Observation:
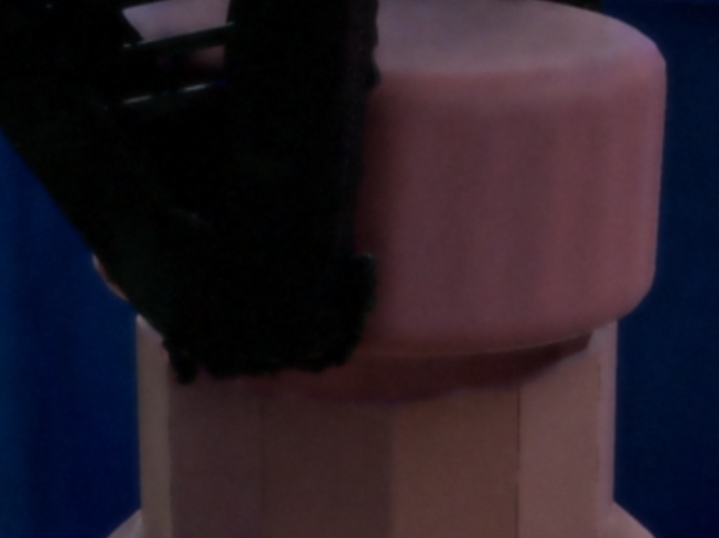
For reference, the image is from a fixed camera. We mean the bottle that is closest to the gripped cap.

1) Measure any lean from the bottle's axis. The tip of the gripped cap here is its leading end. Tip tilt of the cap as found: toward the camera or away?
As found, the tip is tilted 6° toward the camera.
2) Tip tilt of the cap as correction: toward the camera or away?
As correction, the tip should be tilted 6° away from the camera.
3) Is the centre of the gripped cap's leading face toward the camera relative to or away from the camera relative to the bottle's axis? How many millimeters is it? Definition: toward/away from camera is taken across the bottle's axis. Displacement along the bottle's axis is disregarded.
Toward, 10 mm
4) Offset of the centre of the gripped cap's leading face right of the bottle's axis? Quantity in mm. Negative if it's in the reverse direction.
0
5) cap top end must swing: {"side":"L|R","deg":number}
{"side":"L","deg":3}
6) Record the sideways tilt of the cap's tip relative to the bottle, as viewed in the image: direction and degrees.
Left, 3°
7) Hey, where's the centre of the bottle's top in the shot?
(378, 312)
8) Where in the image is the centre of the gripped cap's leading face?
(373, 286)
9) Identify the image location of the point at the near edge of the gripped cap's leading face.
(375, 361)
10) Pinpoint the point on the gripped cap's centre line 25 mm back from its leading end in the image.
(385, 30)
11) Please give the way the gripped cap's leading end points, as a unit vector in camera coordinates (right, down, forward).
[-0.06, 0.98, 0.21]
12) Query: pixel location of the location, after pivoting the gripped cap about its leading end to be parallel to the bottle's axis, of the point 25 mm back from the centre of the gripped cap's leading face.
(373, 36)
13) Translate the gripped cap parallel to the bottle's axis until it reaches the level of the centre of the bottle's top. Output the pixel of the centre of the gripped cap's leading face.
(374, 349)
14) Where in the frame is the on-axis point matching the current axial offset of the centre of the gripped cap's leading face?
(377, 251)
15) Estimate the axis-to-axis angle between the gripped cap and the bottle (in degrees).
6°
